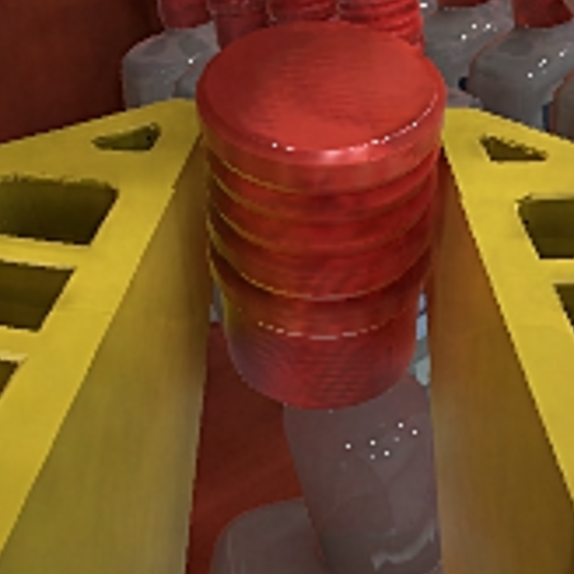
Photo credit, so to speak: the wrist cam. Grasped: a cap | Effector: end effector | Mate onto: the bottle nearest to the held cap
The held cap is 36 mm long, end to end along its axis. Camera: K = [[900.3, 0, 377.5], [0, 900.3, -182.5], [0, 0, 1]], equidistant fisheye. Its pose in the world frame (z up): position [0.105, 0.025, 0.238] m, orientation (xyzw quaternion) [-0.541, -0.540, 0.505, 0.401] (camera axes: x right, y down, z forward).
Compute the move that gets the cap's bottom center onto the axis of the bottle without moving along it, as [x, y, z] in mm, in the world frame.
[-4.5, 1.1, 0.0]

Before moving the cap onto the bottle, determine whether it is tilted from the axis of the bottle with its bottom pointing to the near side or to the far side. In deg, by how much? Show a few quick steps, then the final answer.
If it were straight, the cap would be seen about 48° from end-on
It's seen about 39° from end-on
Its upper end leans 48 - 39 = 9° to the near side, so its bottom points to the far side
=> far side, 9°

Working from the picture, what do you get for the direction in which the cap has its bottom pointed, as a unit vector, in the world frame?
[-0.12, -0.16, -0.98]

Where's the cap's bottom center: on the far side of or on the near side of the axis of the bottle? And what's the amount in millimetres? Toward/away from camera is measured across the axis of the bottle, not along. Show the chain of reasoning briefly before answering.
Bottom at [321, 340], bottle at [355, 409]
Gap along the axis ≈ 16.8 mm
Pushed straight on, it lands at [342, 434]
Its miss has a component of 22.9 px to the near side
Scale that way ≈ 5.62 px/mm
Offset = 22.9 / 5.62 = 4.1 mm
=> near side, 4.1 mm

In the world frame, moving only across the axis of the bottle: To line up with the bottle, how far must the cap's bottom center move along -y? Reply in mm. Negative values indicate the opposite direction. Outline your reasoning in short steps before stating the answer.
Move right ≈ 2.3 mm, along [-0.26, 0.97, 0.00]
Move to the far side ≈ 4.1 mm, along [-0.97, -0.26, 0.00]
y: 2.3 × 0.97 + 4.1 × -0.26 = 1.2 mm
=> -1.2

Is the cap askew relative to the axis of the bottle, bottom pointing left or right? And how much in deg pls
left, 7°

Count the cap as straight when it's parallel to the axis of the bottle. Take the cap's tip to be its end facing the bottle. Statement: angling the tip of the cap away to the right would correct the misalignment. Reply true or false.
true

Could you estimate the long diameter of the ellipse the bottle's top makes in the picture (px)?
147 px

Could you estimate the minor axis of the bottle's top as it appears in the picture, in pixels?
100 px

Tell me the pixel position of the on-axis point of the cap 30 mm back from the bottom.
[320, 135]

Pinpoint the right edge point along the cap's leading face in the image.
[413, 330]

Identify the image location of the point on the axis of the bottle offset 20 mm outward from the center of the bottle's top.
[332, 294]

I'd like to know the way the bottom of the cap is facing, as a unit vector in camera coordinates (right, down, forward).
[-0.03, 0.95, 0.30]

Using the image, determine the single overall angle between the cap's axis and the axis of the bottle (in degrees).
11°
